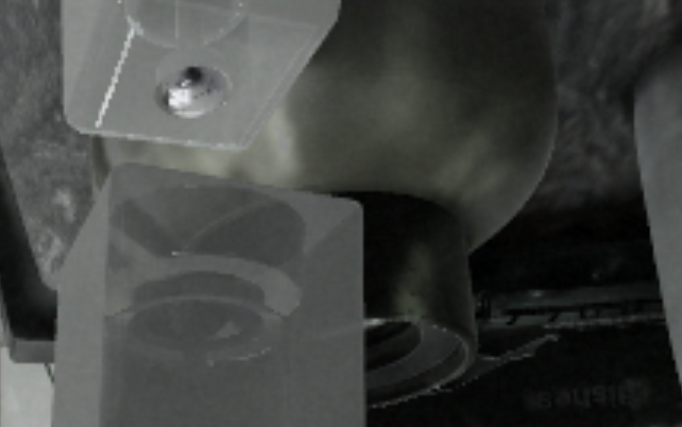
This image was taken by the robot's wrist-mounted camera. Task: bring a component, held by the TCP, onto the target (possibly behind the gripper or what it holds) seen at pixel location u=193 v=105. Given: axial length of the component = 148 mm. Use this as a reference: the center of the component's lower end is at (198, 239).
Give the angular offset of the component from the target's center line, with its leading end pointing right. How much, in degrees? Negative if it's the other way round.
4

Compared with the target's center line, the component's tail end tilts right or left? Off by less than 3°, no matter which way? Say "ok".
left

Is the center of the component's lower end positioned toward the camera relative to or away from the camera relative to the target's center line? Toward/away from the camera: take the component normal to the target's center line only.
toward

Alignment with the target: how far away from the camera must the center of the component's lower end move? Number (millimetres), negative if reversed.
5
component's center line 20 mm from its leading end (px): (195, 335)
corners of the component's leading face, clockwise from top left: (115, 156), (370, 199), (259, 301), (57, 272)
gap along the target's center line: 34 mm
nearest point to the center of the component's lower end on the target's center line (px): (200, 252)
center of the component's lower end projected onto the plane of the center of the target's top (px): (190, 88)
